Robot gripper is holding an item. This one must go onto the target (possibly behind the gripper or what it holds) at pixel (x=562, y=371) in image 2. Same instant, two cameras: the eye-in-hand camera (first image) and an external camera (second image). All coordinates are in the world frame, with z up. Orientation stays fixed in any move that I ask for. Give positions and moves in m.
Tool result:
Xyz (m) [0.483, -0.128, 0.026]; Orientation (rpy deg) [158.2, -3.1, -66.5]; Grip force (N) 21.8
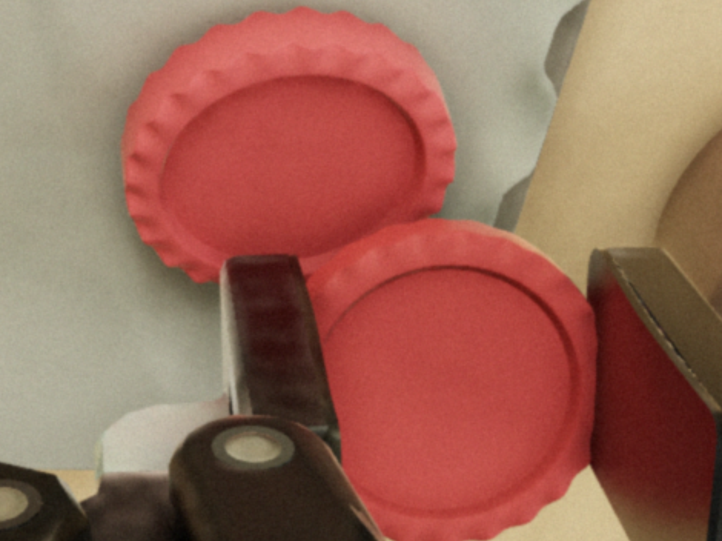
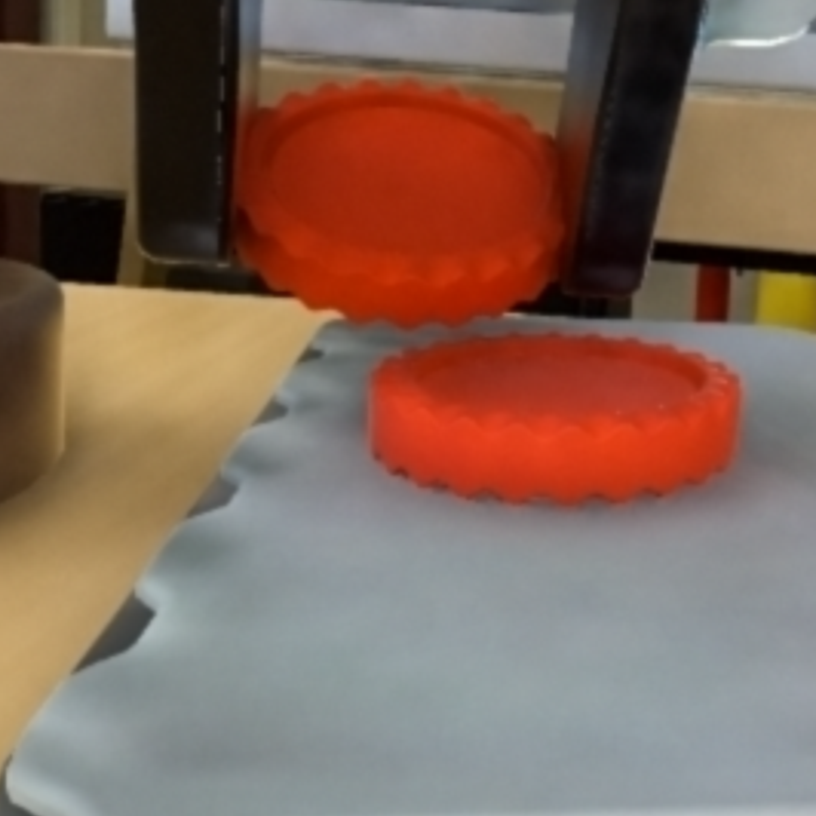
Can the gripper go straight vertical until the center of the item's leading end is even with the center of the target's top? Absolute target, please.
[0.483, -0.128, 0.016]
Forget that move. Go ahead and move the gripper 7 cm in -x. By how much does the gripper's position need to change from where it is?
[-0.070, 0.000, 0.000]
